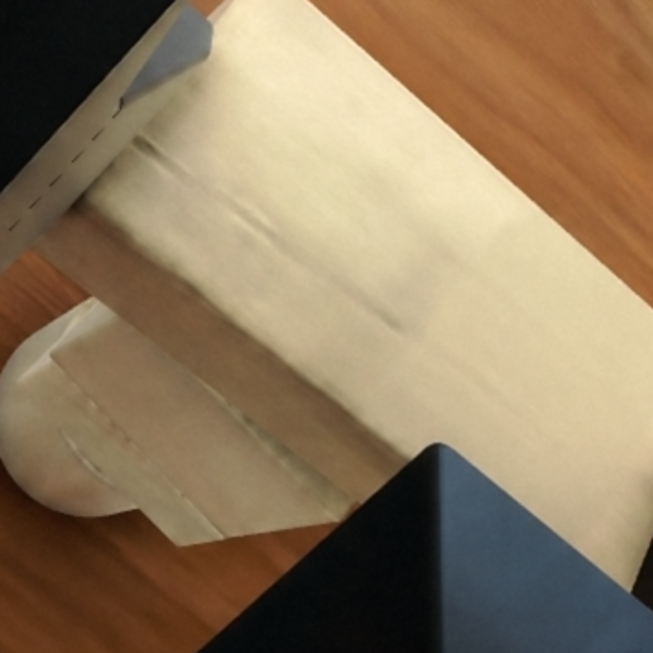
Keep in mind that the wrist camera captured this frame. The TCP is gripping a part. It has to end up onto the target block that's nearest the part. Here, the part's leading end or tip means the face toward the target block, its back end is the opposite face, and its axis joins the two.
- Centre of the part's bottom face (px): [362, 328]
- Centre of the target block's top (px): [327, 315]
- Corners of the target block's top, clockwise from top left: [313, 119], [497, 321], [343, 527], [129, 308]
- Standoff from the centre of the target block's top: 0.8 cm
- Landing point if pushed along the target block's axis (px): [321, 343]
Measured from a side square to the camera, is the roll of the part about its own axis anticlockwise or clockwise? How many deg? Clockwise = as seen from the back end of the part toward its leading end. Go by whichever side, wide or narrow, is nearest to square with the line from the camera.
33 degrees anticlockwise
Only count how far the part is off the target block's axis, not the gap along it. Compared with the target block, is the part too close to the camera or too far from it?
Too close
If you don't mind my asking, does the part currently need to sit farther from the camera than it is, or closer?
farther
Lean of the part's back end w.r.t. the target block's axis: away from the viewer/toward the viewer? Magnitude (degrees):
1 degree away
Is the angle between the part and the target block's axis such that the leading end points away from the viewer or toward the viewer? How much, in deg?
1 degree toward
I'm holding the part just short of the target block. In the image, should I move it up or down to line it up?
up
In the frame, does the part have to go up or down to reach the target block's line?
It has to go up in the frame.
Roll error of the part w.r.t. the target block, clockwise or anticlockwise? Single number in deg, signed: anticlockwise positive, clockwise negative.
8
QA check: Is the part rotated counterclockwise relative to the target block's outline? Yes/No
Yes
